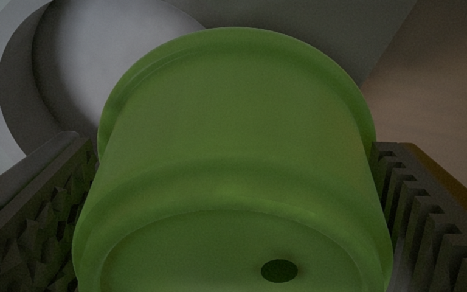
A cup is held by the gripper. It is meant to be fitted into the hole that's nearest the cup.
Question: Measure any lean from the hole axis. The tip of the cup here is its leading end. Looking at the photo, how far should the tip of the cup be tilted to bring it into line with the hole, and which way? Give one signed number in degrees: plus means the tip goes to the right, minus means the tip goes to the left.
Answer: -4°
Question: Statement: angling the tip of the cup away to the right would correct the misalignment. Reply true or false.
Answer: false
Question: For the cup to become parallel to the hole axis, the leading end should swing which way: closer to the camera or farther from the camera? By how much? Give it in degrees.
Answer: farther, 3°
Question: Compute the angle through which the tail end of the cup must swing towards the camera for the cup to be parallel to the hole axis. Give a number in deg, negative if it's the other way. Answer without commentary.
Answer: 3
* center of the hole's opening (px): (125, 114)
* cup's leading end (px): (236, 157)
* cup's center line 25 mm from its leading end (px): (231, 267)
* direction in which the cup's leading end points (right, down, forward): [0.03, -0.57, 0.82]
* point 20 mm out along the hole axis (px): (104, 167)
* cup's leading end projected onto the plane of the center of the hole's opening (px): (232, 112)
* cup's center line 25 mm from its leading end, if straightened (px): (244, 262)
